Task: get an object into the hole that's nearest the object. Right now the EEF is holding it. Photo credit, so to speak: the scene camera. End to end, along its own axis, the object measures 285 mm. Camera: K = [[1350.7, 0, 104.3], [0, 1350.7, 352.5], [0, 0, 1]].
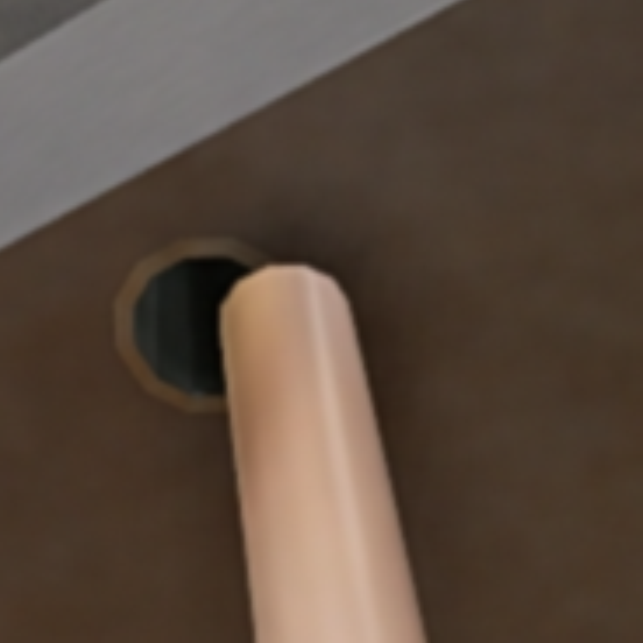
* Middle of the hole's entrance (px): x=209, y=328
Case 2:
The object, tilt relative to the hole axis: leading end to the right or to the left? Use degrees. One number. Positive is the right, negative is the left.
-1
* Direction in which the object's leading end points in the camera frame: [0.00, -0.64, 0.77]
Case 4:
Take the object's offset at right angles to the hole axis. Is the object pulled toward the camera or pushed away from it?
pulled
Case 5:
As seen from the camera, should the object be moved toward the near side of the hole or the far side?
far
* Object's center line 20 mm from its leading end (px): x=319, y=537
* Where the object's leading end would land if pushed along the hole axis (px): x=280, y=293
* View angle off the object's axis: 39°
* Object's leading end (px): x=283, y=314
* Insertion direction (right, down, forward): [0.03, -0.55, 0.83]
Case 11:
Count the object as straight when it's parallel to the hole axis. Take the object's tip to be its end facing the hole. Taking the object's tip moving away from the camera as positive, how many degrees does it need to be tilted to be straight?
7°
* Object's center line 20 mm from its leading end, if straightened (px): x=311, y=508
